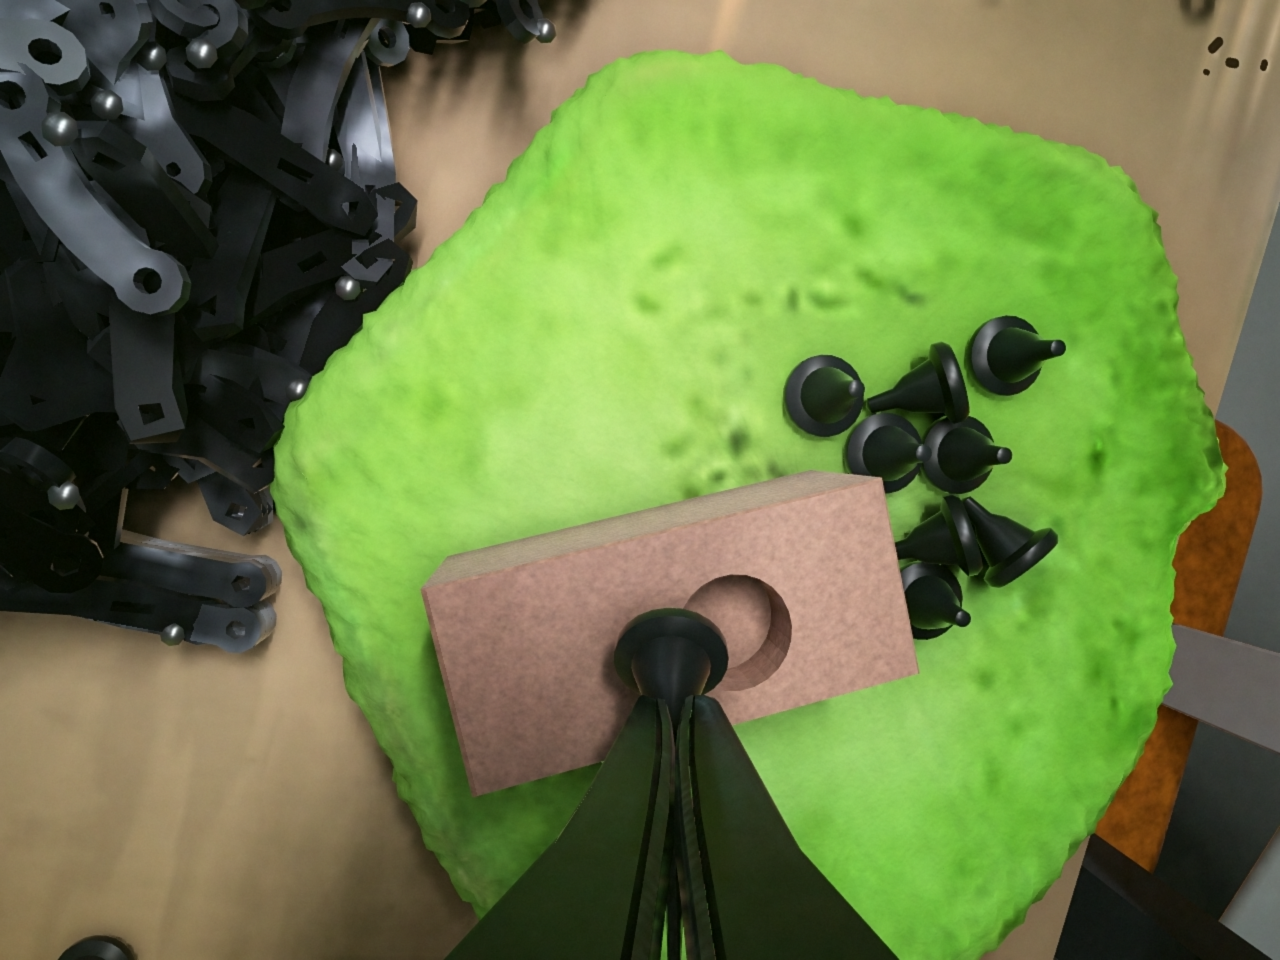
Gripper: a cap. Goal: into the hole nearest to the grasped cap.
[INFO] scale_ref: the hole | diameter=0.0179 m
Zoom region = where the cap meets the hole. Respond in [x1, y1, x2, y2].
[460, 340, 860, 740]
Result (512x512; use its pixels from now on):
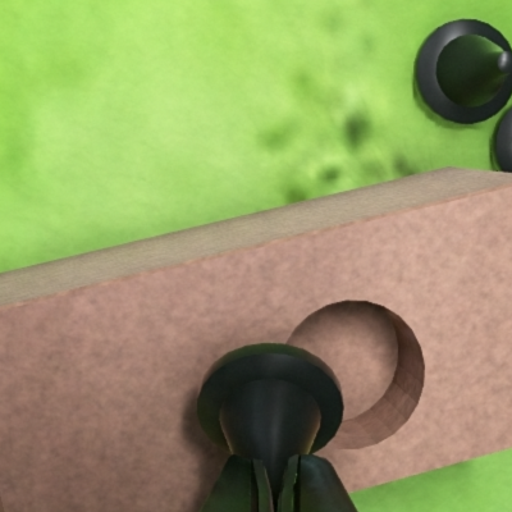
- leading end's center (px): [270, 393]
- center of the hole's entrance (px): [351, 375]
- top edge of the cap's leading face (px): [270, 336]
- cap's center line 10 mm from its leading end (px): [269, 461]
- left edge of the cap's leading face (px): [198, 388]
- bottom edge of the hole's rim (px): [351, 449]
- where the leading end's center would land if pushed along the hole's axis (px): [260, 377]
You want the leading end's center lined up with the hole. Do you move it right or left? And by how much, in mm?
right, 11.0 mm
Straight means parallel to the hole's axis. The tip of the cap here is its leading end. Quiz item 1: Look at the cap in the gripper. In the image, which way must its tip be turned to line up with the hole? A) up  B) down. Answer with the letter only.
B
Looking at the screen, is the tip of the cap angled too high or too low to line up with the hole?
Too high
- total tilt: 28°
